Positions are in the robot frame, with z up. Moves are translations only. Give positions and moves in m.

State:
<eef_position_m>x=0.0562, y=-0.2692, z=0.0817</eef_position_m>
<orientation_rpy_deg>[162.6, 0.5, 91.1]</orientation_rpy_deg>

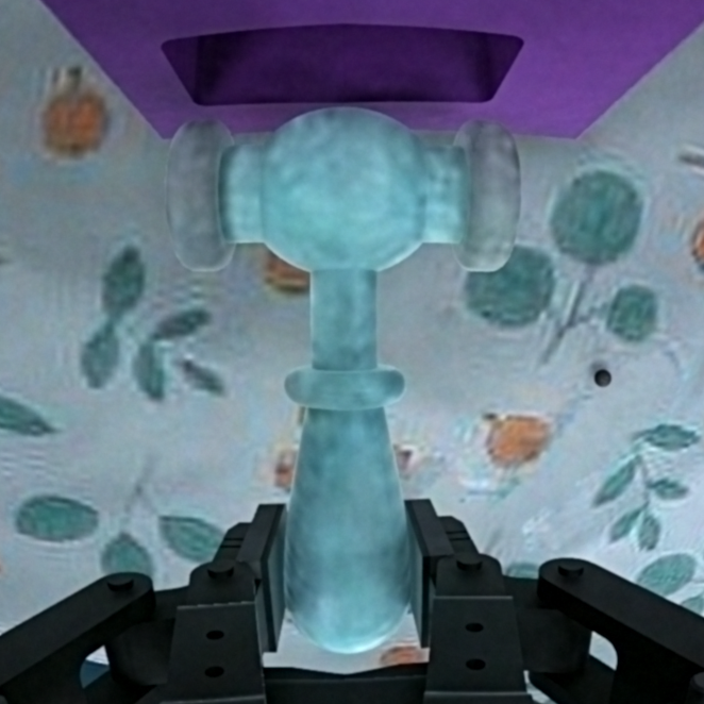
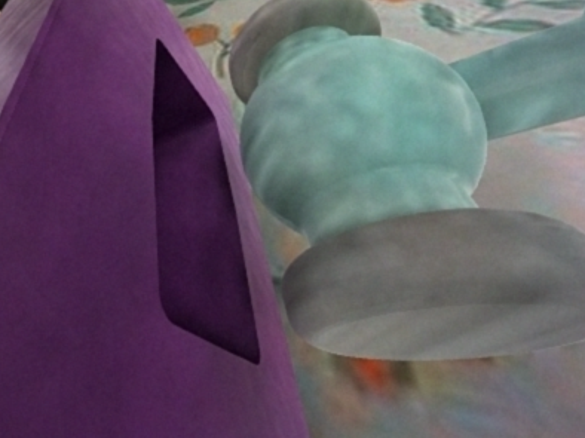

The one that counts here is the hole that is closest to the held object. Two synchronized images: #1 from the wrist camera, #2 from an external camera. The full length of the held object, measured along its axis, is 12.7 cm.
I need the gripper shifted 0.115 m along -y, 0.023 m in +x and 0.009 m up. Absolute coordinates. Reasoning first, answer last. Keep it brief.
Now at x=0.0562, y=-0.2692, z=0.0817
Move by x=0.0230, y=-0.1150, z=0.0090
x: 0.0562 + 0.0230 = 0.0792
y: -0.2692 - 0.1150 = -0.3842
z: 0.0817 + 0.0090 = 0.0907
Answer: x=0.0792, y=-0.3842, z=0.0907
